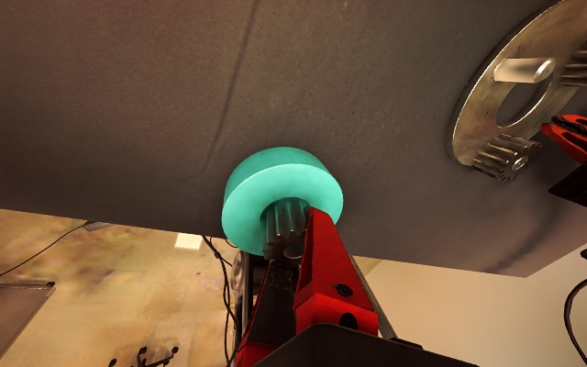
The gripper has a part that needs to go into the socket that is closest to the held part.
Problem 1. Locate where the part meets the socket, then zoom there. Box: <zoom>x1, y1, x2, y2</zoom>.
<zoom>250, 190, 350, 290</zoom>
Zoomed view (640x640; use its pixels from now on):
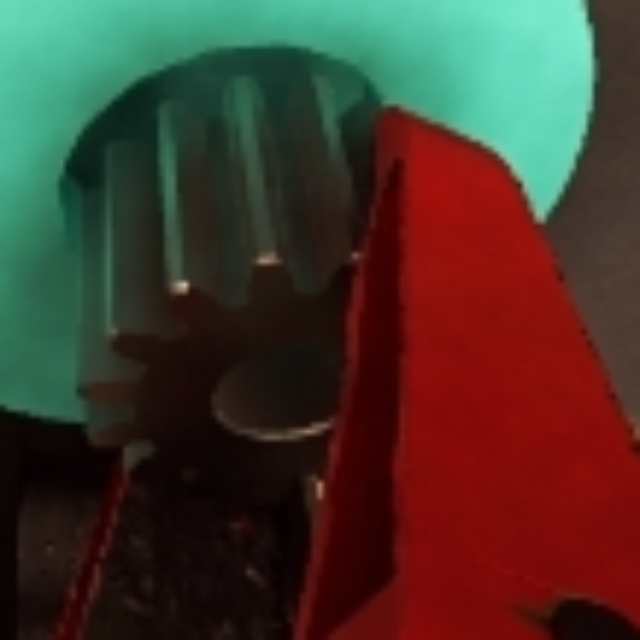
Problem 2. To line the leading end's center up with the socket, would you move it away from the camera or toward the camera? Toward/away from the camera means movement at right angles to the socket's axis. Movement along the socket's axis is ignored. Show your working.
Leading end at [260, 204], socket at [235, 184]
Gap along the axis ≈ 6.4 mm
Pushed straight in, it lands at [249, 167]
Its miss has a component of 11.8 px toward the camera
Scale that way ≈ 5.6 px/mm
Offset = 11.8 / 5.6 = 2.1 mm
Final answer: away
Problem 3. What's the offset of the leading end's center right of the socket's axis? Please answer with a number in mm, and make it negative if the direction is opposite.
2.3
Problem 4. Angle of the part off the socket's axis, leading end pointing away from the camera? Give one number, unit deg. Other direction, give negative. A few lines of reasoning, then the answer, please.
If it were straight, the part would be seen about 48° from end-on
It's seen about 49° from end-on
Its back end leans 49 - 48 = 1° away from the camera, so its leading end points toward the camera
Final answer: -1
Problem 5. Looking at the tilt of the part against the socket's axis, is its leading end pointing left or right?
right
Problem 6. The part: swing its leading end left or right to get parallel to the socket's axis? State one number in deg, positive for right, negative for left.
-7
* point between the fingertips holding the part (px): [276, 243]
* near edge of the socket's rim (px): [194, 54]
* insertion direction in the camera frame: [-0.24, -0.55, 0.80]
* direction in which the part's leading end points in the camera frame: [-0.13, -0.58, 0.81]
